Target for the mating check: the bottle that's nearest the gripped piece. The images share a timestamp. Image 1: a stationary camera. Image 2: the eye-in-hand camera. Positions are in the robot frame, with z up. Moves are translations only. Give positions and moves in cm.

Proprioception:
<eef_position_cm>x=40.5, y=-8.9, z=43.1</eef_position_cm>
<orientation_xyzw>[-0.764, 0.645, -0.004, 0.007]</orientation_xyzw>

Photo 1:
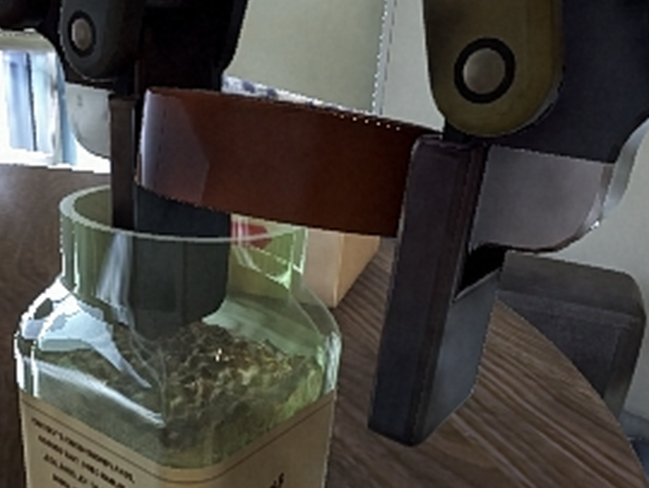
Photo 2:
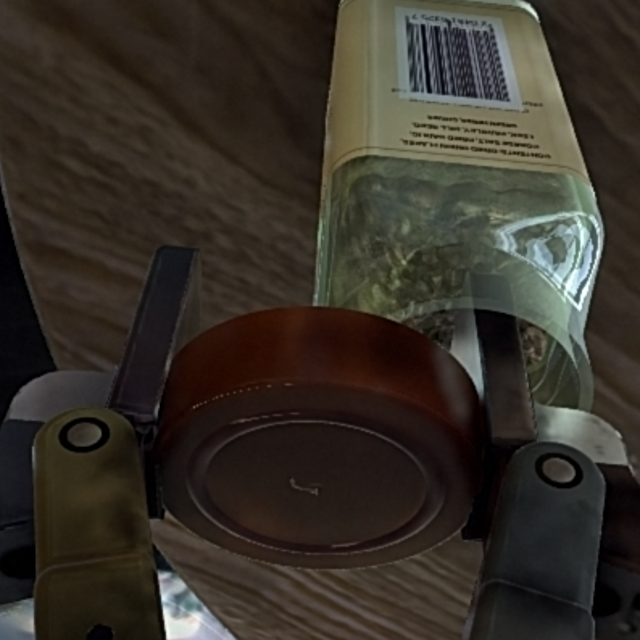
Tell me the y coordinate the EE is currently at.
-8.9 cm
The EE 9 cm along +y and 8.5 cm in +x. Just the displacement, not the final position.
x=8.5, y=9.0, z=0.0
